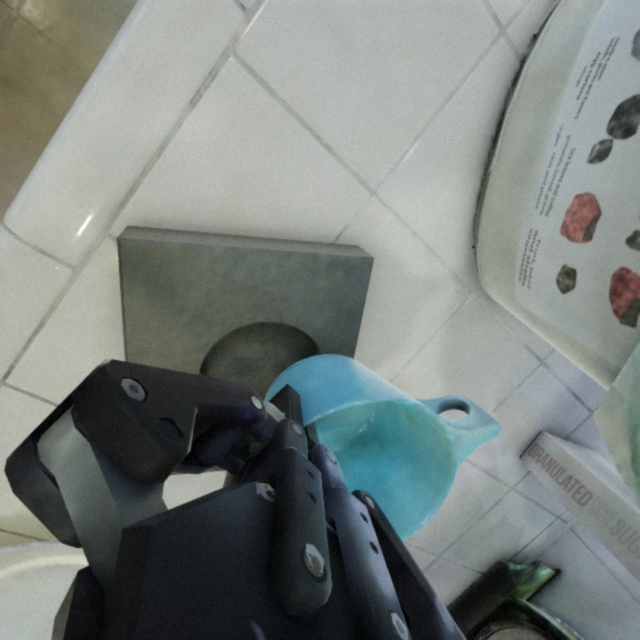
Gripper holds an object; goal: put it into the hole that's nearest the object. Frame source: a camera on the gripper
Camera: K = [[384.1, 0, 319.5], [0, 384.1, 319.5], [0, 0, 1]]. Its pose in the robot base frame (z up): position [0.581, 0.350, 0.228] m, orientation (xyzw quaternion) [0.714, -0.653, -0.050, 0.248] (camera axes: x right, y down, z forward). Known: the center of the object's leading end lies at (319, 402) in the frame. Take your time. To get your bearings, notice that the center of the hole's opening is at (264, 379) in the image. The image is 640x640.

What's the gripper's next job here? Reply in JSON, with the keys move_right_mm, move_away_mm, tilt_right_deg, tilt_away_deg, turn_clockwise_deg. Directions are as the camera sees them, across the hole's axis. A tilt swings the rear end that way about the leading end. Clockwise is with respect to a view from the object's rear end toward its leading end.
{"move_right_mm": -27.0, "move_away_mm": -12.5, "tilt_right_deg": 0, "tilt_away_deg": 0, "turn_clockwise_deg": 0}
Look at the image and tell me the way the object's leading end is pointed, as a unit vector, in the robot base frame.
[0.00, 0.00, -1.00]
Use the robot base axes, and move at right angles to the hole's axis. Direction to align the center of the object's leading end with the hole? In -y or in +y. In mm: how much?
29.7 mm +y
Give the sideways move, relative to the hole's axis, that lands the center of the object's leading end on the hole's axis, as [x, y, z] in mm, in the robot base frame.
[1.9, 29.7, 0.0]
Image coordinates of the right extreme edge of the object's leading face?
(372, 383)
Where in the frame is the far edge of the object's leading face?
(331, 443)
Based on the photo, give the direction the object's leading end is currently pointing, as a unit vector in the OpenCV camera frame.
[-0.26, -0.42, 0.87]
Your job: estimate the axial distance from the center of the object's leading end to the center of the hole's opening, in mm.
23.4
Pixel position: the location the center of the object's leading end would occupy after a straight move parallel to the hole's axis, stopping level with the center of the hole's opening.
(310, 380)
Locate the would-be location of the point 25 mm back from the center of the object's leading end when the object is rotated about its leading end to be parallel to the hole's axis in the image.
(331, 431)
